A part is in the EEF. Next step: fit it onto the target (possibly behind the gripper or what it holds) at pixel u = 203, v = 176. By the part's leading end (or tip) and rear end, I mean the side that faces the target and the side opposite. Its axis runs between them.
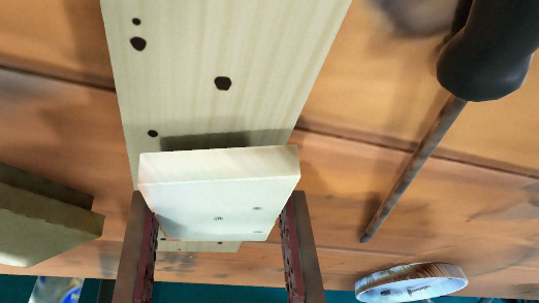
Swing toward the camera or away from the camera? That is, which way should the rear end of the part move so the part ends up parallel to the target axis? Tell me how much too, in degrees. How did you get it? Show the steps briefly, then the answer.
Leading end at (217, 192)
10 mm back along its center line: (217, 215)
If it were straight, that would be at (217, 214)
The difference has a component of 1.7 px away from the camera
At about 1.15 px/mm, that's 1.7 / 1.15 = 1.5 mm
Its rear end leans asin(1.5 / 10) = 9° that way, so its leading end points toward the camera
Answer: Toward, 9 degrees
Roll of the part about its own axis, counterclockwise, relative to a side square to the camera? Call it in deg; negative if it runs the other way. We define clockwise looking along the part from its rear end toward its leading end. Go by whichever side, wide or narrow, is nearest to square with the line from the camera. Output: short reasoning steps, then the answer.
Across its leading end, its midline runs from (155, 192) to (276, 191)
Square to the camera, that would run from (155, 192) to (276, 191)
So it's rolled about 0°
Answer: 0
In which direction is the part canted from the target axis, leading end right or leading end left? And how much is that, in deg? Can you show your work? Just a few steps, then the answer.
Leading end at (217, 192)
10 mm back along its center line: (217, 215)
If it were straight, that would be at (217, 214)
The difference has a component of 0.2 px left
At about 2.56 px/mm, that's 0.2 / 2.56 = 0.1 mm
Its rear end leans asin(0.1 / 10) = 1° that way, so its leading end points right
Answer: Right, 1 degree
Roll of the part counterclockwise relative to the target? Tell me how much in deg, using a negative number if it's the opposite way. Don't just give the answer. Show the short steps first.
Across its leading end, its midline runs from (155, 192) to (276, 191)
Matched to the target, that would run from (154, 189) to (275, 194)
So it's rolled about 6° counterclockwise
Answer: 6
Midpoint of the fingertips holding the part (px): (220, 203)
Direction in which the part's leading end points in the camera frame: [-0.03, -0.92, 0.39]
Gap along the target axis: 7.8 mm
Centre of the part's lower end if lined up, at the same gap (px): (202, 192)
